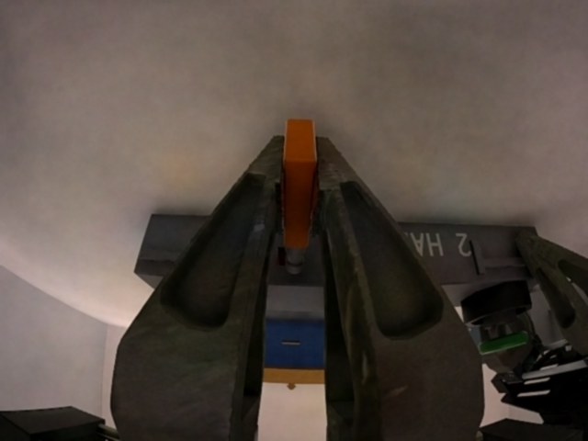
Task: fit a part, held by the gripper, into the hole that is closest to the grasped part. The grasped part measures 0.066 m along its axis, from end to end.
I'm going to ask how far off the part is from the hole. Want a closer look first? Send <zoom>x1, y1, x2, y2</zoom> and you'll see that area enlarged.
<zoom>250, 210, 360, 320</zoom>
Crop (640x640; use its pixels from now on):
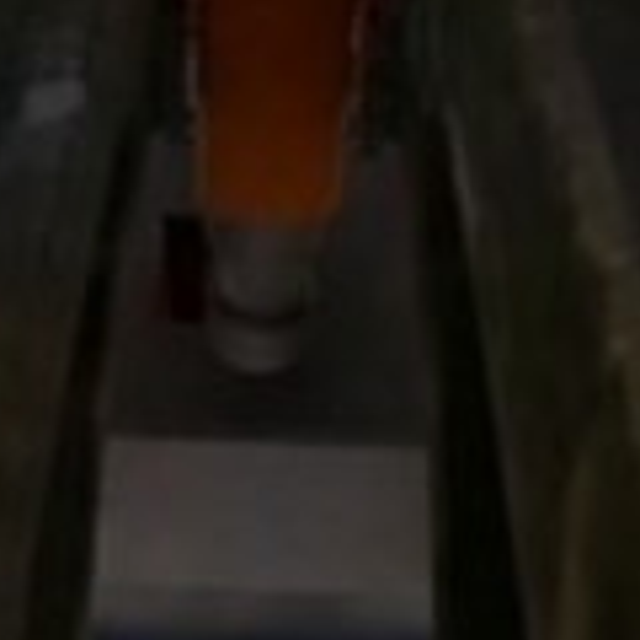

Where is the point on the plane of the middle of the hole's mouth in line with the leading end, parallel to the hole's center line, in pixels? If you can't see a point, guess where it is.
(258, 353)

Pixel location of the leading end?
(258, 329)

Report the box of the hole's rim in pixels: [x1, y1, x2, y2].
[151, 215, 275, 326]

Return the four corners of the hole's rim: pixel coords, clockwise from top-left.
(159, 215), (275, 218), (271, 326), (151, 322)

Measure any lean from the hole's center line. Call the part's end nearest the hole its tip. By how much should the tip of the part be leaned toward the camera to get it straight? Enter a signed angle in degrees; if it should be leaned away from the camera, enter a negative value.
-7°

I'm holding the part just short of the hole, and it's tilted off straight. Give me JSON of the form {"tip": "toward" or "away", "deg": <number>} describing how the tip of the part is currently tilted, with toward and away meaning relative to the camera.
{"tip": "toward", "deg": 7}

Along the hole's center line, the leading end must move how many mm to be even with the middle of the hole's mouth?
5 mm

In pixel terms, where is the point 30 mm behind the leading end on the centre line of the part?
(269, 75)

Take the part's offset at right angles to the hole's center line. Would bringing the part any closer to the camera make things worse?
Yes

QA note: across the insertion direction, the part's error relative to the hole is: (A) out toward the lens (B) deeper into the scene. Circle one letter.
A

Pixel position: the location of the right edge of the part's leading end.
(311, 328)

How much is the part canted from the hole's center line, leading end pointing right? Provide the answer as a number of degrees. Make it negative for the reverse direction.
-1

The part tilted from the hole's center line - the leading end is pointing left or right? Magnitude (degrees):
Left, 1 deg

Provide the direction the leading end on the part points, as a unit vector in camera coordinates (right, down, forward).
[-0.02, 0.64, 0.77]

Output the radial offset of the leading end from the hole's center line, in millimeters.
8 mm
